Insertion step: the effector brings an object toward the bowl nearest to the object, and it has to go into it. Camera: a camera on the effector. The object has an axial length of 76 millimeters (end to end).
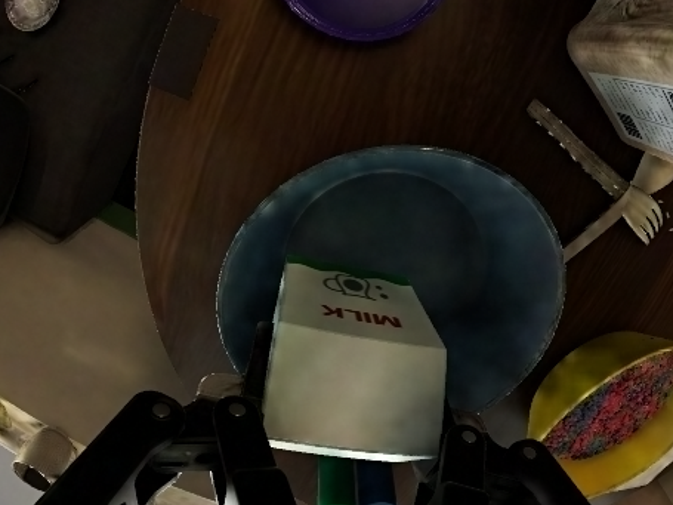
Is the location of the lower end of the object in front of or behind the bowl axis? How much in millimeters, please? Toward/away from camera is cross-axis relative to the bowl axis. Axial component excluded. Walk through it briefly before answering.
Leading end at (334, 320), bowl at (399, 326)
Gap along the axis ≈ 18.9 mm
Pushed straight in, it lands at (334, 296)
Its miss has a component of 38.1 px toward the viewer
Scale that way ≈ 1.75 px/mm
Offset = 38.1 / 1.75 = 21.8 mm
Answer: in front, 21.8 mm
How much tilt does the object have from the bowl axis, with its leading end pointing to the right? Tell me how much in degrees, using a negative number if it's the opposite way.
-4
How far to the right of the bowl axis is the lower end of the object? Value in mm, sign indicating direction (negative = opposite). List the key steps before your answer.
Leading end at (334, 320), bowl at (399, 326)
Gap along the axis ≈ 18.9 mm
Pushed straight in, it lands at (334, 296)
Its miss has a component of 60.3 px to the left
Scale that way ≈ 2.16 px/mm
Offset = 60.3 / 2.16 = 27.9 mm
Answer: -27.9
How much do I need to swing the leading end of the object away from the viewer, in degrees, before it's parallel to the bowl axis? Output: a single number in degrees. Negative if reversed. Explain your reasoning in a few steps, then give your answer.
Leading end at (334, 320)
50 mm back along its center line: (344, 393)
If it were straight, that would be at (336, 407)
The difference has a component of 11.9 px toward the viewer
At about 2.12 px/mm, that's 11.9 / 2.12 = 5.6 mm
Its rear end leans asin(5.6 / 50) = 6° that way, so its leading end points away from the viewer
Answer: -6
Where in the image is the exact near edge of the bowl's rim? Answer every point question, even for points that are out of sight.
(381, 152)
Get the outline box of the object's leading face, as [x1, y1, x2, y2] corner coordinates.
[265, 252, 408, 376]
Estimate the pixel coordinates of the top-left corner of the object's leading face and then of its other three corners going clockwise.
(287, 252), (408, 276), (376, 376), (265, 358)
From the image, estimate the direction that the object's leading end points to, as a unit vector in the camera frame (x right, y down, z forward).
[-0.09, -0.17, 0.98]
